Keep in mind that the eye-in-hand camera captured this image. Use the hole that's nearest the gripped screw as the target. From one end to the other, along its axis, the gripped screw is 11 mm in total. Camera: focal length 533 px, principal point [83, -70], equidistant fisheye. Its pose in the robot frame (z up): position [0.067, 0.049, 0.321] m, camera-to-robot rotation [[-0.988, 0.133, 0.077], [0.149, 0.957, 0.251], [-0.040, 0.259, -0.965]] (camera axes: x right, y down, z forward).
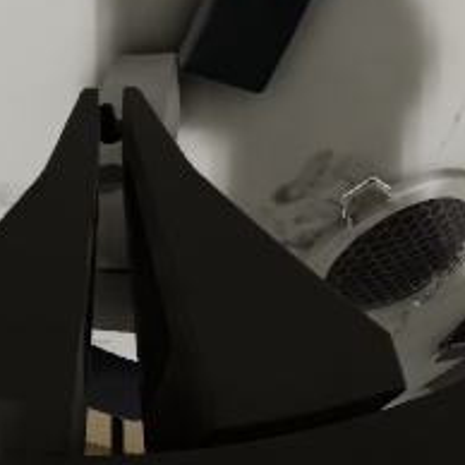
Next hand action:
Swing the gripped screw's back end 19° to the far side, pivoting on its leading end. Move the gripped screw 3 mm left and 7 mm to the far side. Then guide it straight in.
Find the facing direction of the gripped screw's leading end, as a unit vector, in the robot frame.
[0.01, 0.94, -0.33]
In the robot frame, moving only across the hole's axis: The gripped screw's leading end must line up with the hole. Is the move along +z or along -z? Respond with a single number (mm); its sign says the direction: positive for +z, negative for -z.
-7
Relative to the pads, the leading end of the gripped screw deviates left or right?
Right
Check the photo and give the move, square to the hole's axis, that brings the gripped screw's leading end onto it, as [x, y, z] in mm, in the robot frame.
[3.4, 0.0, -6.9]
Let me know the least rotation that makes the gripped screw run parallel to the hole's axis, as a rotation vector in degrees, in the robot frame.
[19, 0, 0]
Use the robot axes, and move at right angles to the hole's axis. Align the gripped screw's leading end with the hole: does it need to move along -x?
No
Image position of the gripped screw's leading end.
[111, 134]
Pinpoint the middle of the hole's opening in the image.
[106, 178]
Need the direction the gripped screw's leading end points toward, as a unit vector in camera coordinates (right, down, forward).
[0.15, 0.82, 0.56]
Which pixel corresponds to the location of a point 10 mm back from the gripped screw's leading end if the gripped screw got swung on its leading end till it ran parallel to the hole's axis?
[105, 96]
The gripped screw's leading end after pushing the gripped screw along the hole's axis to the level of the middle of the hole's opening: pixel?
[120, 195]
